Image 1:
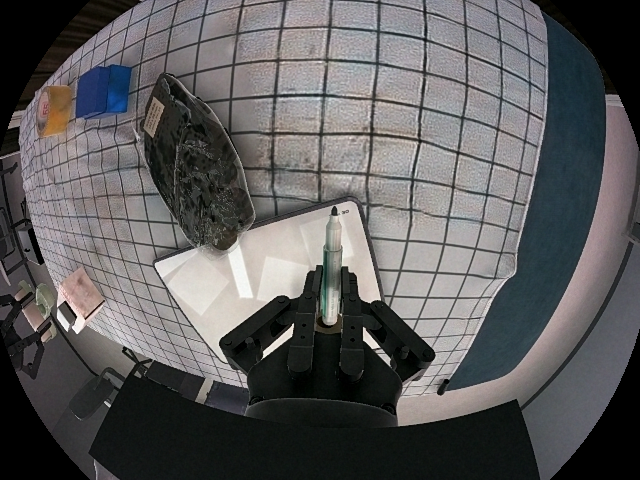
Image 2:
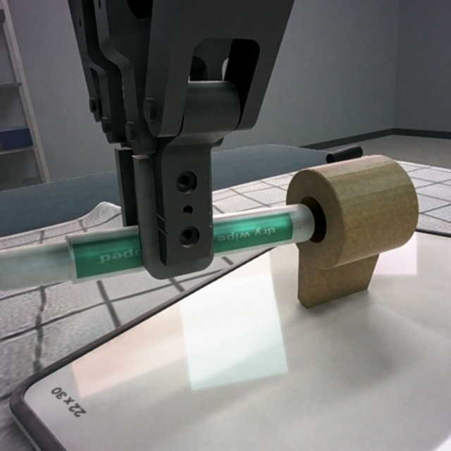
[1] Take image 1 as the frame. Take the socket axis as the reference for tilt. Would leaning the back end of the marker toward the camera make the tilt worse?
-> Yes
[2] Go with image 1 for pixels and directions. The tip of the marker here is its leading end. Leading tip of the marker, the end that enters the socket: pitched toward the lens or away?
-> Away
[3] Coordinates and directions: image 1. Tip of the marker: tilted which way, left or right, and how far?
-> 4° to the right
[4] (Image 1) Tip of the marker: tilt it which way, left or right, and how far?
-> 4° to the left
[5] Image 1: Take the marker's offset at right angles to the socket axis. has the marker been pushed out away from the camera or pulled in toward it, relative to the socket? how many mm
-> pushed out away from the camera, 2.0 mm
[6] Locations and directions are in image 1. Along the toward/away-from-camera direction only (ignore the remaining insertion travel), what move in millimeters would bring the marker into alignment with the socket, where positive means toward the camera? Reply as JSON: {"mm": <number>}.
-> {"mm": 2.0}
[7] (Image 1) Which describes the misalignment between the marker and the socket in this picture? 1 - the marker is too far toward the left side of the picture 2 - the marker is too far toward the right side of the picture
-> 2
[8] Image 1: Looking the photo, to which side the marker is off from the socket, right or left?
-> Right
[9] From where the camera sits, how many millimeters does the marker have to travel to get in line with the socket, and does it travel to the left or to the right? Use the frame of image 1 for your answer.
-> 3.6 mm, to the left
